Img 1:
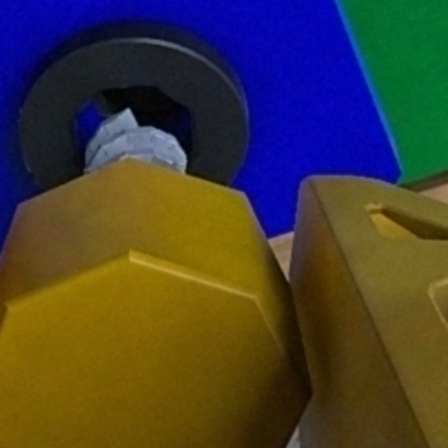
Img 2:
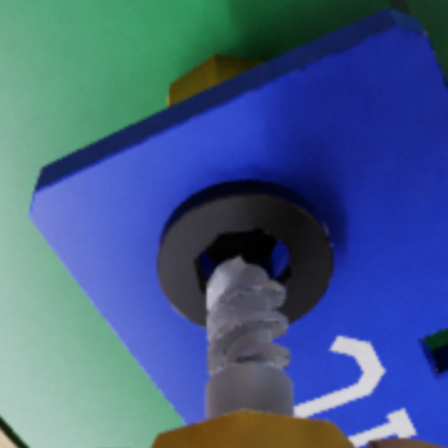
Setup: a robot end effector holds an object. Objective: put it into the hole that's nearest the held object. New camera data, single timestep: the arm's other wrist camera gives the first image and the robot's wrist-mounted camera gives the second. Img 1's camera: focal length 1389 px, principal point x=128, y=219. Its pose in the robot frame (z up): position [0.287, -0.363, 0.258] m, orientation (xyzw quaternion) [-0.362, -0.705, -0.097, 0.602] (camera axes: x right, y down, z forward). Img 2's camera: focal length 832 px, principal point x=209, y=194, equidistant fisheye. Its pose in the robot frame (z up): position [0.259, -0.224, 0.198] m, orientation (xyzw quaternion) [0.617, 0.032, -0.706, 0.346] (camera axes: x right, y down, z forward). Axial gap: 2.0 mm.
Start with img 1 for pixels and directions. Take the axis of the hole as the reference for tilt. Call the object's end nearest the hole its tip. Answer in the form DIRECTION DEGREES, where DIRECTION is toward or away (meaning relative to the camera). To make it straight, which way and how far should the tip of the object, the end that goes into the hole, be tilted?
toward 11
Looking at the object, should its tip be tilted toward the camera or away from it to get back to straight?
toward
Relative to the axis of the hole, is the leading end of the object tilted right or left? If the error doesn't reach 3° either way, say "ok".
ok
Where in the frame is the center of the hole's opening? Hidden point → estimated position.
x=134, y=138
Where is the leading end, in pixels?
x=134, y=152
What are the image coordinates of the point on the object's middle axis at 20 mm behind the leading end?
x=136, y=245
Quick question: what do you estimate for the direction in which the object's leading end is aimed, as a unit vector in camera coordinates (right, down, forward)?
[0.00, -0.46, 0.89]
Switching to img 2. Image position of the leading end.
x=245, y=277
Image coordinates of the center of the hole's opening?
x=245, y=270
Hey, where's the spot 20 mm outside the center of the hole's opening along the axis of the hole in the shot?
x=251, y=373
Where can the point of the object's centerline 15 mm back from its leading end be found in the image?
x=248, y=370
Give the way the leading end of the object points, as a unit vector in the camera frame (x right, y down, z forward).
[0.00, -0.68, 0.73]
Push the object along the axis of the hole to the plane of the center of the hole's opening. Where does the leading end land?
x=244, y=268
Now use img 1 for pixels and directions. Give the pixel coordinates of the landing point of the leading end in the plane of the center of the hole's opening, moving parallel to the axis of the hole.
x=134, y=141
